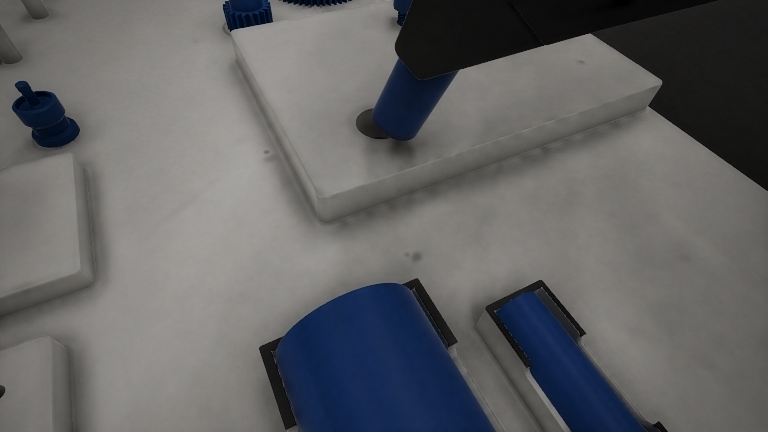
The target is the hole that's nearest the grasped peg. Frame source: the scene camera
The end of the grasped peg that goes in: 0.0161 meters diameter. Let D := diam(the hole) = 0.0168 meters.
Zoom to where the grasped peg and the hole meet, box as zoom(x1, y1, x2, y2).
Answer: zoom(310, 30, 470, 190)
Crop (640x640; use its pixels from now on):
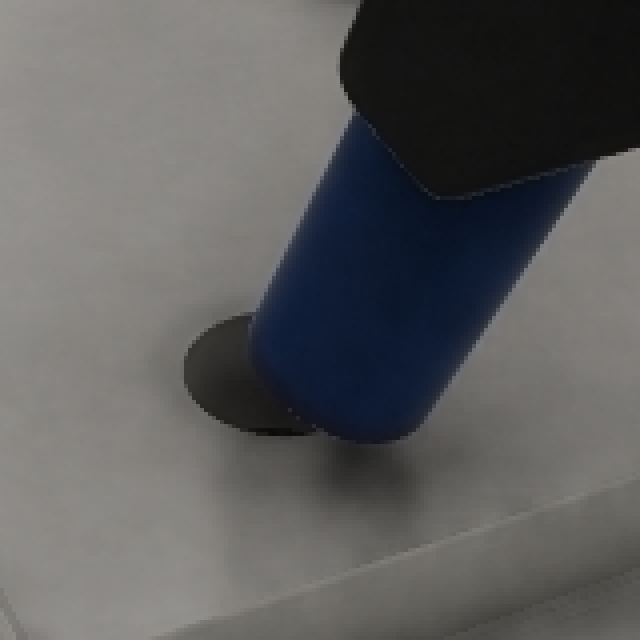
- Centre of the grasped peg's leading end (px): [339, 369]
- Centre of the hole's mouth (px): [280, 370]
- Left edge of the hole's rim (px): [183, 364]
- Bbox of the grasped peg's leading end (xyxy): [245, 293, 429, 448]
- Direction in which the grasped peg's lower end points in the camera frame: [-0.37, 0.49, 0.79]

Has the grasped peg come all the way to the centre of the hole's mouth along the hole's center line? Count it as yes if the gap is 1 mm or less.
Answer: No
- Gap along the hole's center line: 7.3 mm
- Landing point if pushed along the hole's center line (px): [333, 439]

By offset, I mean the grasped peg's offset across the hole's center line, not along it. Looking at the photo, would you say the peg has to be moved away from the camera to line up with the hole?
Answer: Yes

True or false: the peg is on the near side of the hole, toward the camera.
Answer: True

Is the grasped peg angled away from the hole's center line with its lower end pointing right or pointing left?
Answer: Left

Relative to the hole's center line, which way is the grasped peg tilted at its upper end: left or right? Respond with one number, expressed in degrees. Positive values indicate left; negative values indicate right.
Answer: -19

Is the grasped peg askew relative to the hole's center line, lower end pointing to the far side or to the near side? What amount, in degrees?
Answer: Far side, 6 deg

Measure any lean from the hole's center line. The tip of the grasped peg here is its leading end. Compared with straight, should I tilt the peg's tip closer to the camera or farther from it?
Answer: Closer to the camera.

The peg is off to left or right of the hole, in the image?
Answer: Right

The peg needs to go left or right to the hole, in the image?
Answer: Left
